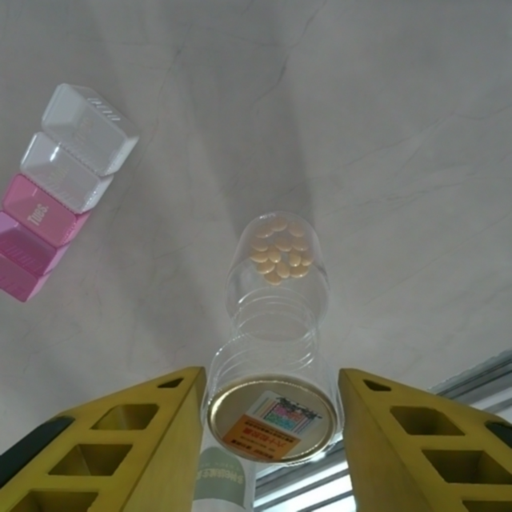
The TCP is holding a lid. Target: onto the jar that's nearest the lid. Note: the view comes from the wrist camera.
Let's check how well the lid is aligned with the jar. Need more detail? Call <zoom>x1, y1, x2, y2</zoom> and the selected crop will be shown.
<zoom>170, 250, 420, 500</zoom>
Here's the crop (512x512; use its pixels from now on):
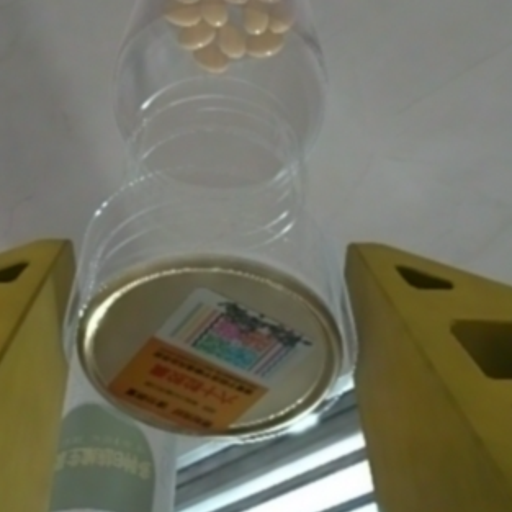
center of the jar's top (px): [212, 198]
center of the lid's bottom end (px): [209, 266]
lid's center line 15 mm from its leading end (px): [207, 357]
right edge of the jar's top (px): [305, 205]
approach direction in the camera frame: [0.09, -0.42, 0.90]
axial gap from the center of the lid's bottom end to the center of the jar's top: 1.9 cm
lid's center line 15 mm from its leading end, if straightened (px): [204, 357]
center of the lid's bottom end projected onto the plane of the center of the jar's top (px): [213, 182]
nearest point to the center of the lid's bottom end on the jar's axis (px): [207, 282]

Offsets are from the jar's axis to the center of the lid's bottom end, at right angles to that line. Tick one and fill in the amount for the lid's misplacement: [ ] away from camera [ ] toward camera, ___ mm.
Toward camera, 4 mm

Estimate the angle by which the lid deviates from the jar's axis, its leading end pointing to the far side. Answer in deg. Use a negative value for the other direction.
0.0
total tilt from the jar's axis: 1.7 degrees
